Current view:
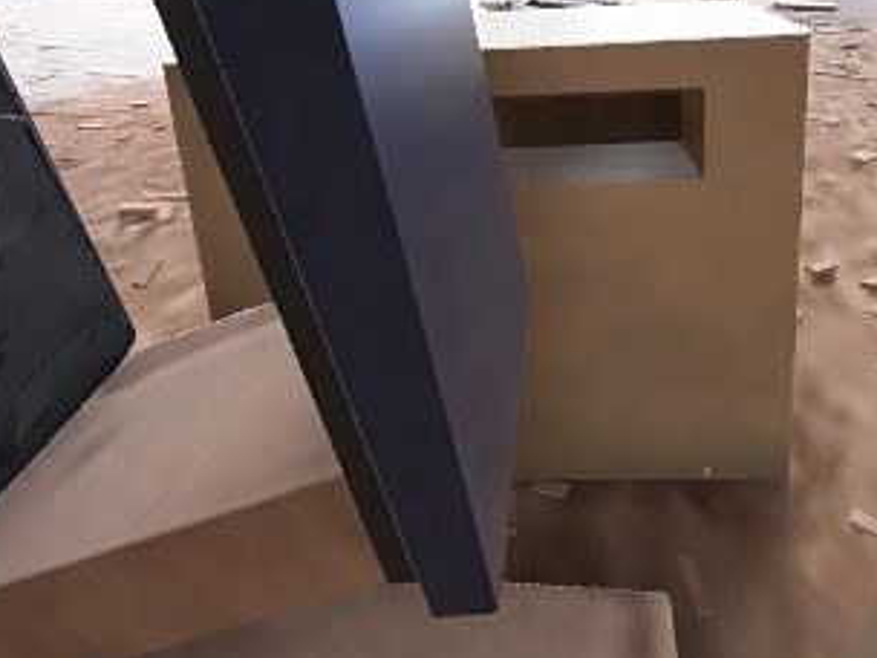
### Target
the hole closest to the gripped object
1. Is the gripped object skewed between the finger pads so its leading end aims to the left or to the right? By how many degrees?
4° left
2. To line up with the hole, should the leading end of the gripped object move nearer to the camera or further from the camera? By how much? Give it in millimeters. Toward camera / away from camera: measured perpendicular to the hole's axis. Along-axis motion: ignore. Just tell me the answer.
17.5 mm nearer
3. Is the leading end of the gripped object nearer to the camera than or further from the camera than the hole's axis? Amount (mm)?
17.5 mm further
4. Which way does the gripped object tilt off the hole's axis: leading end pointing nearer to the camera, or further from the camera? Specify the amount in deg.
2° nearer
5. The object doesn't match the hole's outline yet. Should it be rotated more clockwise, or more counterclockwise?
It should be rotated more clockwise.
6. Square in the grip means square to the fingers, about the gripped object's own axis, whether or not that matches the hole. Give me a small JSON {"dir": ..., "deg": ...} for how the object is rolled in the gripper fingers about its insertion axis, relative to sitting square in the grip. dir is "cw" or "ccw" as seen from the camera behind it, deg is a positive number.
{"dir": "ccw", "deg": 10}
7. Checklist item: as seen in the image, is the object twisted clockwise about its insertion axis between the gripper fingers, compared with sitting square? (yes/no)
No
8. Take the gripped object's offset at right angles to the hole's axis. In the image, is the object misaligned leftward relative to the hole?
Yes
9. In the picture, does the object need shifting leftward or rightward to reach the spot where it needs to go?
It needs shifting rightward.
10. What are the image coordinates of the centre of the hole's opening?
[555, 139]
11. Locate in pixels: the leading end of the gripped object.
[299, 329]
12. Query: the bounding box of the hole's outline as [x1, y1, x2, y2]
[406, 87, 705, 188]
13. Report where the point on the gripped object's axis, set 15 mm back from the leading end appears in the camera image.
[226, 466]
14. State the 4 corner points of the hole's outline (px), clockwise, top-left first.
[406, 100], [705, 87], [704, 178], [415, 188]
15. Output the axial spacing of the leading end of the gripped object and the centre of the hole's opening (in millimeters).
25.9
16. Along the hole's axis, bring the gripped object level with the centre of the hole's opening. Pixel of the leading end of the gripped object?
[373, 209]
